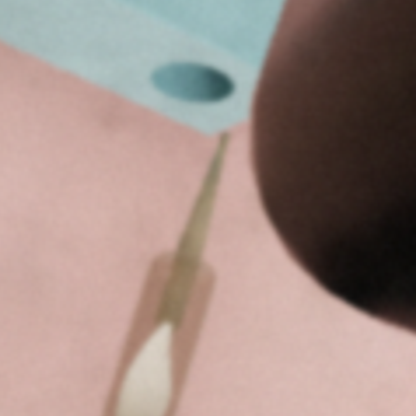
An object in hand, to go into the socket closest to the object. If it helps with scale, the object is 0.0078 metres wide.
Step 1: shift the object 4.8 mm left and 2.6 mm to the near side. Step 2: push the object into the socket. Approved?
No. Swing the object's rear end 7° right and 4° to the far side, pivoting on its leading end. Then make that move, and slide it straight in.
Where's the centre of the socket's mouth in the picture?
(192, 83)
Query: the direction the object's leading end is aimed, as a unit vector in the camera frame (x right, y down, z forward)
[0.31, -0.92, 0.23]
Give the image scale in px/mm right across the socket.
8.9
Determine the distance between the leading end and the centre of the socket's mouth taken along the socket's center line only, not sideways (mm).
4.2
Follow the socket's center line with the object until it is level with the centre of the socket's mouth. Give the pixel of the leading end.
(232, 99)
